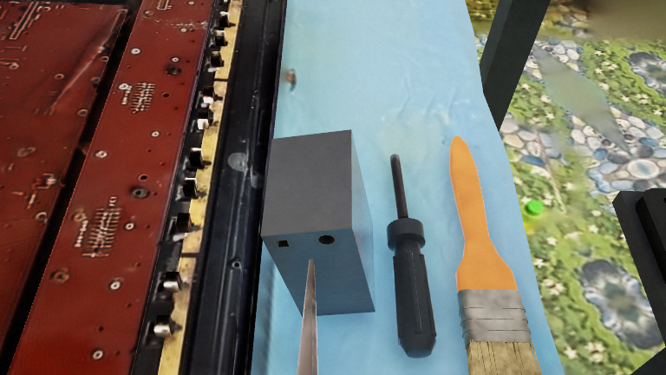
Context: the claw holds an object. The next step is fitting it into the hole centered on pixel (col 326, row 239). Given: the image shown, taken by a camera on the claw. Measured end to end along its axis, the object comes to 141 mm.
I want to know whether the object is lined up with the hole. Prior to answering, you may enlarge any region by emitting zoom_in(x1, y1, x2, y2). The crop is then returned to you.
zoom_in(250, 190, 410, 350)
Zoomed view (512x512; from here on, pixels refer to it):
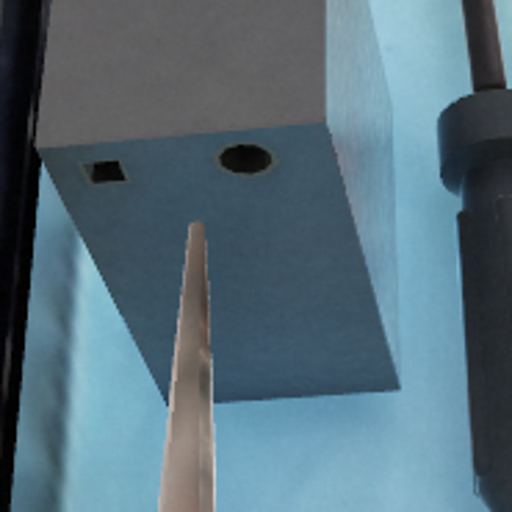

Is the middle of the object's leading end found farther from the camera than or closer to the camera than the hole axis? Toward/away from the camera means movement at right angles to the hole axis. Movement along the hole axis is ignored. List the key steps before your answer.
Leading end at [197, 226], hole at [245, 159]
Gap along the axis ≈ 12.5 mm
Pushed straight in, it lands at [201, 142]
Its miss has a component of 15.5 px closer to the camera
Scale that way ≈ 4.29 px/mm
Offset = 15.5 / 4.29 = 3.6 mm
Final answer: closer

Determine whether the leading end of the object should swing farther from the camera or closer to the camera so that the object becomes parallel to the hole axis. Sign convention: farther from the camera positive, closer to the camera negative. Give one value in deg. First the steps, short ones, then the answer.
If it were straight, the object would be seen about 59° from end-on
It's seen about 47° from end-on
Its rear end leans 59 - 47 = 12° closer to the camera, so its leading end points farther from the camera
Final answer: -12
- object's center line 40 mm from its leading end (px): [187, 501]
